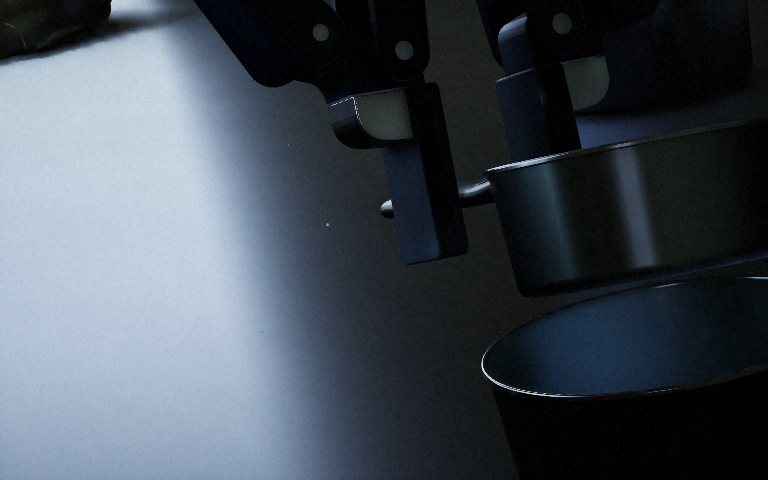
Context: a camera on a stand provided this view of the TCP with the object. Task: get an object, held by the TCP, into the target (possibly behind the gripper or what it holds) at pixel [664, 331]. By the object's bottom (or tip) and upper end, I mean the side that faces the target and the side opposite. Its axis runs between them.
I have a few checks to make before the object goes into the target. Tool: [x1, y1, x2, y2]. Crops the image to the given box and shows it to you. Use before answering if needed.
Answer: [328, 0, 768, 440]
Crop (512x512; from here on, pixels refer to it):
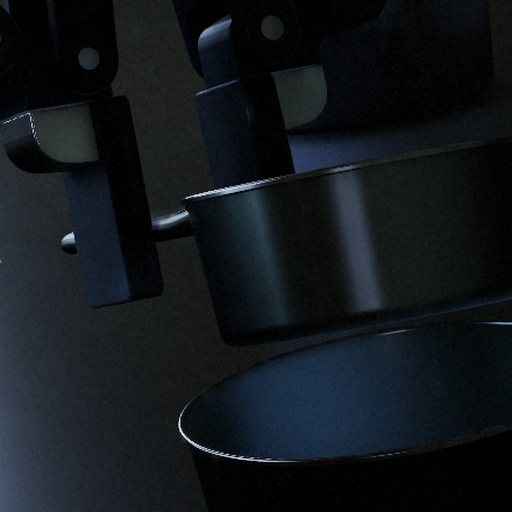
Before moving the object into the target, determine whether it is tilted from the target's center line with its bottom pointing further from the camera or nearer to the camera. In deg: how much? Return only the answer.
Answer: 13.6° nearer
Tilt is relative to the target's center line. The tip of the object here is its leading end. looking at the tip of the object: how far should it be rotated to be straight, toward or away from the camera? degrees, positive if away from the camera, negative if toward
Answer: +13.6°
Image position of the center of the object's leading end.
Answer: [382, 320]
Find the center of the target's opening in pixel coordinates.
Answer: [391, 385]
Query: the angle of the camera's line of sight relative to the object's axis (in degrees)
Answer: 88.5
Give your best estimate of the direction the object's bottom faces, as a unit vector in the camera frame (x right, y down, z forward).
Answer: [0.18, 0.98, -0.01]
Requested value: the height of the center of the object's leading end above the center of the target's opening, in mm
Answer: 11.4
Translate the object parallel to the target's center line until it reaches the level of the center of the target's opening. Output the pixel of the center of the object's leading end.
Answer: [393, 385]
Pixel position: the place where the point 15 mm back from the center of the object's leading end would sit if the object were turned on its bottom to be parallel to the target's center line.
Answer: [366, 233]
